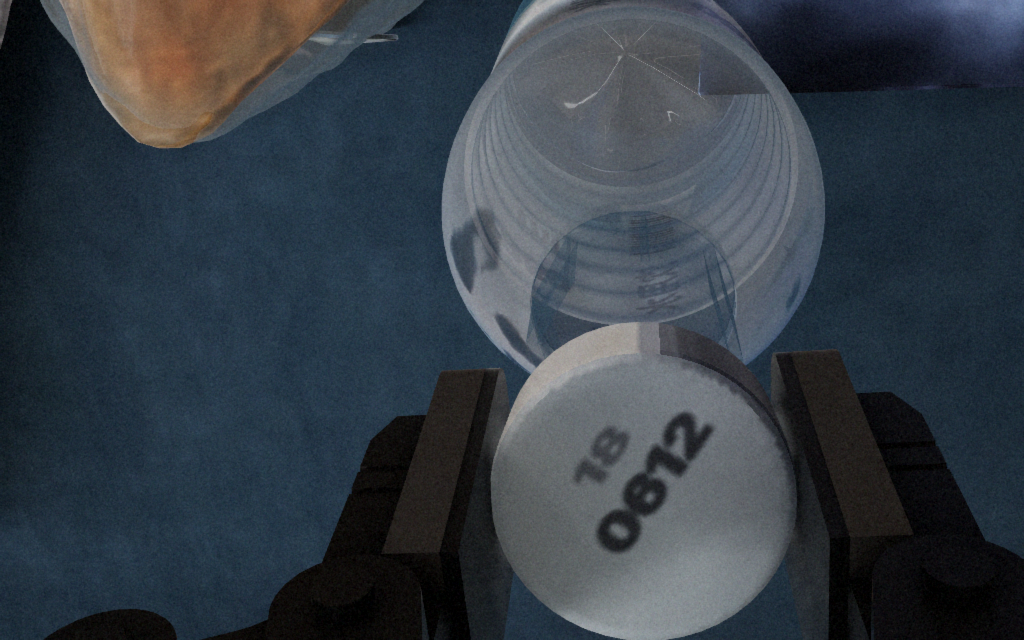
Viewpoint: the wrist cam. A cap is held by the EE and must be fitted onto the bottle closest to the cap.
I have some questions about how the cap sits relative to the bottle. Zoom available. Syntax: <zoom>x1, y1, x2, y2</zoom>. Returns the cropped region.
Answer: <zoom>370, 120, 880, 630</zoom>
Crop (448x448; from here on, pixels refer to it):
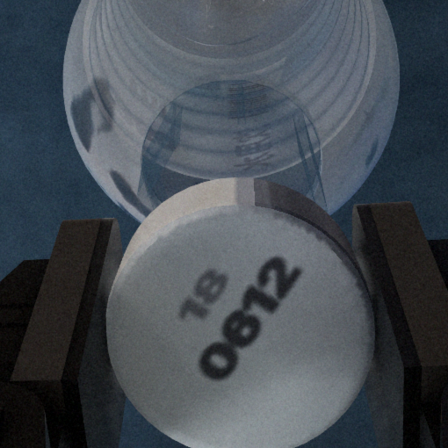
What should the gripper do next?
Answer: Tilt the cap's rear end 14° away from the viewer, pivoting on its leading end. Move the cap 7.4 mm toward the viewer. Then slide it straight on.
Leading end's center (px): (238, 291)
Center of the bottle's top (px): (232, 204)
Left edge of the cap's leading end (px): (119, 293)
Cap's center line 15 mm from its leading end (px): (238, 334)
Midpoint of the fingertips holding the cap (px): (238, 301)
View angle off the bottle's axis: 28°
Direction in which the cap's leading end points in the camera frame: [0.11, -0.21, 0.97]
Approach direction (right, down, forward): [0.08, -0.44, 0.90]
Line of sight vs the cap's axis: 19°
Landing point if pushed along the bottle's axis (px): (237, 253)
